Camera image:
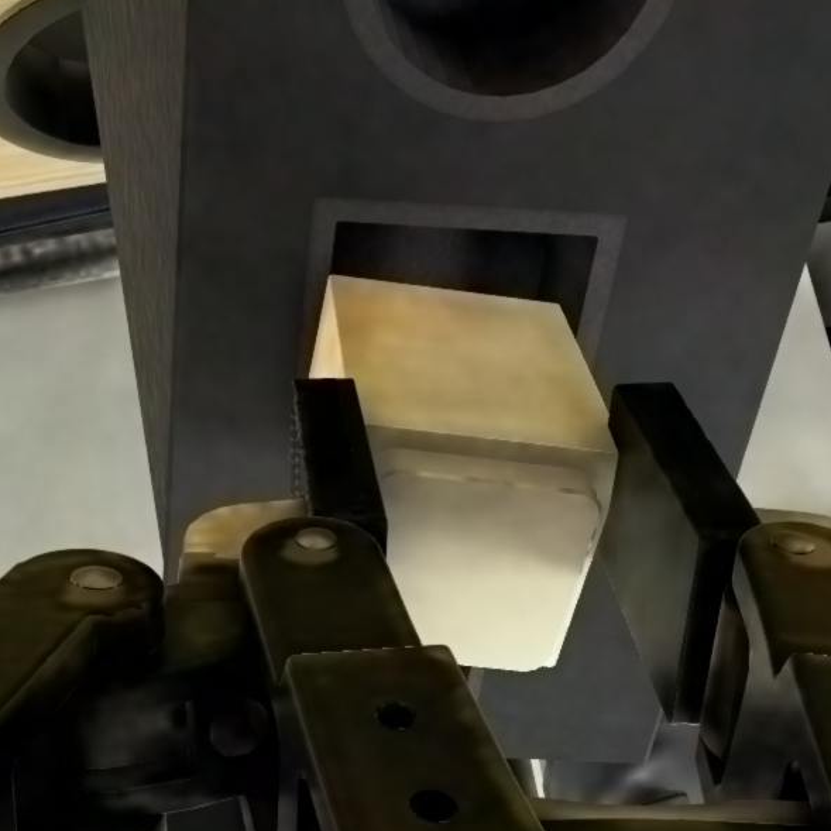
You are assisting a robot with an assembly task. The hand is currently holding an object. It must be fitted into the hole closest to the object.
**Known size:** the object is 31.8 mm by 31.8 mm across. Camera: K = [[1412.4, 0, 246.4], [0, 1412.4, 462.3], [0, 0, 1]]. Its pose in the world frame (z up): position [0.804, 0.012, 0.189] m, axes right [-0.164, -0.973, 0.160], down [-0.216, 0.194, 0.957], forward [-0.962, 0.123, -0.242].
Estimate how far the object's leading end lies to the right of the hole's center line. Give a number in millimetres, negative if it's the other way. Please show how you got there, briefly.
Leading end at (420, 389), hole at (448, 344)
Gap along the axis ≈ 10.0 mm
Pushed straight in, it lands at (412, 354)
Its miss has a component of 37.2 px left
Scale that way ≈ 6.93 px/mm
Offset = 37.2 / 6.93 = 5.4 mm
Final answer: -5.4

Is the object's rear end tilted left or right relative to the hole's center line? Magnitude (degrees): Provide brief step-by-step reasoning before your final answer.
Leading end at (420, 389)
30 mm back along its center line: (449, 512)
If it were straight, that would be at (446, 516)
The difference has a component of 3.9 px right
At about 8.23 px/mm, that's 3.9 / 8.23 = 0.5 mm
Its rear end leans asin(0.5 / 30) = 1° that way, so its leading end points left
Final answer: 1° right

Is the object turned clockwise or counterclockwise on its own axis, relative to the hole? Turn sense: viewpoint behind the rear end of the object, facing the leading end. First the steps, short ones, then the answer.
Across its leading end, its midline runs from (308, 376) to (530, 403)
Matched to the hole, that would run from (307, 384) to (532, 395)
So it's rolled about 5° clockwise
Final answer: clockwise

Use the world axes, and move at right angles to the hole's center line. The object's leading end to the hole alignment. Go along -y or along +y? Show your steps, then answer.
Move right ≈ 5.4 mm, along [0.03, -1.00, -0.03]
Move to the far side ≈ -0.2 mm, along [-0.74, -0.04, 0.68]
y: 5.4 × -1.0 + -0.2 × -0.04 = -5.4 mm
Final answer: -y

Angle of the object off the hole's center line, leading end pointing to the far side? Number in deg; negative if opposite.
1

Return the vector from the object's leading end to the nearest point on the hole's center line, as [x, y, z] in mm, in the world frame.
[0.3, -5.4, -0.3]

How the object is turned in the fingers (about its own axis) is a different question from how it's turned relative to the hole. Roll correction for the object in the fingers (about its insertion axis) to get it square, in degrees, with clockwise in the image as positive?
-8°

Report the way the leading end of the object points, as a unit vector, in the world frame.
[-0.69, 0.02, -0.72]

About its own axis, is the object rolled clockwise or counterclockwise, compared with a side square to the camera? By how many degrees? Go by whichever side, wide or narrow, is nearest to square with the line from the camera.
24° clockwise
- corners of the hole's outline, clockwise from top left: (336, 220), (599, 236), (549, 455), (311, 443)
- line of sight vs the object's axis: 31°
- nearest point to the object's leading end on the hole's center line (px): (457, 379)
